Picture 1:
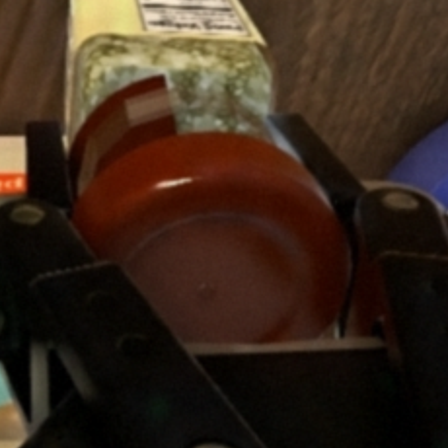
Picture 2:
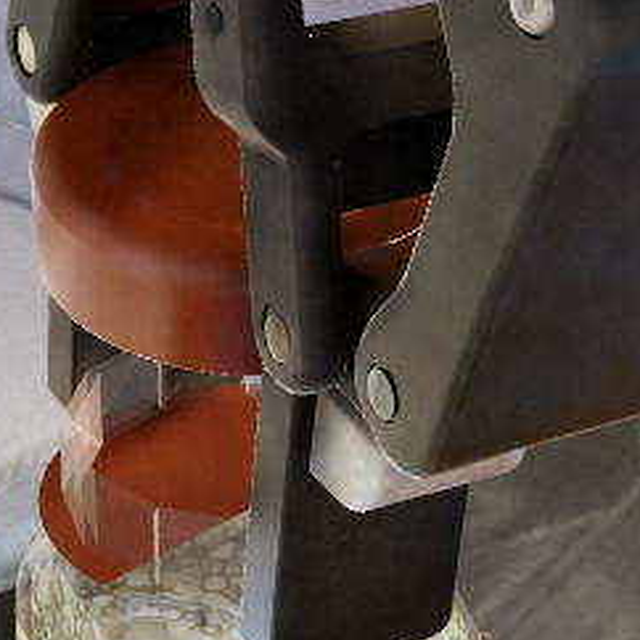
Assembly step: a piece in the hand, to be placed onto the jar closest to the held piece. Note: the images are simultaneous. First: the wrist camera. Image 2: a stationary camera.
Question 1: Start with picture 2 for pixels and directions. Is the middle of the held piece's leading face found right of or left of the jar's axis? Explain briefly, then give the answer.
Leading end at (260, 247), jar at (248, 419)
Gap along the axis ≈ 19.9 mm
Pushed straight on, it lands at (261, 410)
Its miss has a component of 13.1 px right
Scale that way ≈ 9.61 px/mm
Offset = 13.1 / 9.61 = 1.4 mm
Answer: Right

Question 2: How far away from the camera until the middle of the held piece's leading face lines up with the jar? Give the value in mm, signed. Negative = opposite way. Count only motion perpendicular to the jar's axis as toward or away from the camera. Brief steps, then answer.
Picture 2: leading end at (260, 247), jar at (248, 419)
Picture 1: leading end at (193, 248), jar at (182, 199)
Let g be the gap along the axis, d the offset away from picture 2's camera, and s the offset to the right in picture 2
s ≈ 1.4 mm
In picture 2 it looks 17.4 mm out along the axis: 0.83 g + 0.56 d = 17.4
In picture 1 it looks 8.4 mm out along the axis: 0.51 g - 0.59 d - 0.63 s = 8.4
Solving: g = 19.9 mm, d = 1.5 mm
Answer: -1.5

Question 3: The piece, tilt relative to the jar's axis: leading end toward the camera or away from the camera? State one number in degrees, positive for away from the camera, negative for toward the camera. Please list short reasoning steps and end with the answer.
If it were straight, the piece would be seen about 60° from end-on
It's seen about 56° from end-on
Its back end leans 60 - 56 = 4° toward the camera, so its leading end points away from the camera
Answer: 4
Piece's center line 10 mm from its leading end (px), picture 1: (205, 285)
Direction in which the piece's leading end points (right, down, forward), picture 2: [-0.07, 0.78, 0.62]
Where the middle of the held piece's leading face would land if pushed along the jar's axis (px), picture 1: (178, 189)

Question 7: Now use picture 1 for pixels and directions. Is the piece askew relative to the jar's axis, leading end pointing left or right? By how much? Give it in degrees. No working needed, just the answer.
Left, 2°

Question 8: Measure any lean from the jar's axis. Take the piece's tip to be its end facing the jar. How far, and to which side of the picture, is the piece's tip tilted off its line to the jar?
2° to the left
